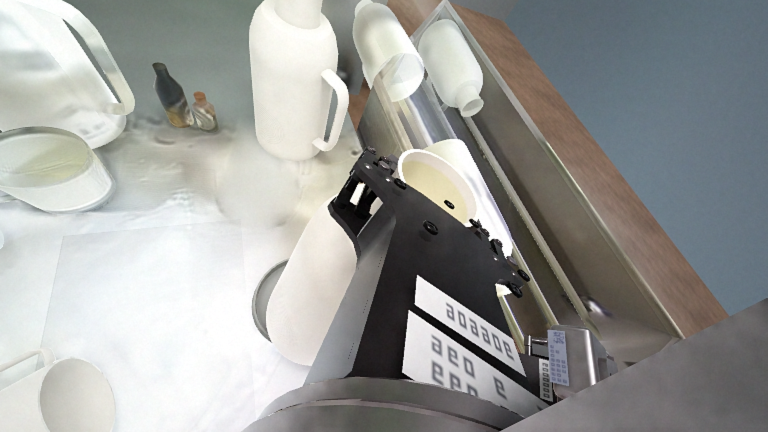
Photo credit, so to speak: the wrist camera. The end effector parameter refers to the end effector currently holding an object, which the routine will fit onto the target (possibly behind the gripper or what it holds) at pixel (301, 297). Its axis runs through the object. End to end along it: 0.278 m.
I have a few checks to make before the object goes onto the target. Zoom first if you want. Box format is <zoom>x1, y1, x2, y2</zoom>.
<zoom>130, 72, 490, 432</zoom>
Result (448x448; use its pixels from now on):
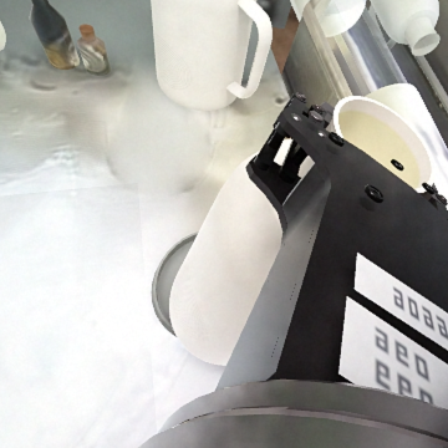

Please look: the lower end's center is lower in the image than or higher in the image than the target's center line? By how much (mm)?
lower, 20.7 mm

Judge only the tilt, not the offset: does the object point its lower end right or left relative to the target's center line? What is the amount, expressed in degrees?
left, 7°

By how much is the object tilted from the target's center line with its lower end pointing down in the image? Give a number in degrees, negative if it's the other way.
9

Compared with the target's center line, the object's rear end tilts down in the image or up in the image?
up
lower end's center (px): (233, 297)
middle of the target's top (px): (212, 280)
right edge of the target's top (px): (265, 283)
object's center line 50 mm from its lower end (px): (246, 284)
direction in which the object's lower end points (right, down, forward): [-0.46, 0.55, 0.69]
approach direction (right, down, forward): [-0.35, 0.45, 0.82]

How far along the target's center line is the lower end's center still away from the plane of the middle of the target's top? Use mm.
Unclear when looking along the axis: roughly 9 to 50 mm. A side view would settle it.
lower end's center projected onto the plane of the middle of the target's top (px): (231, 299)
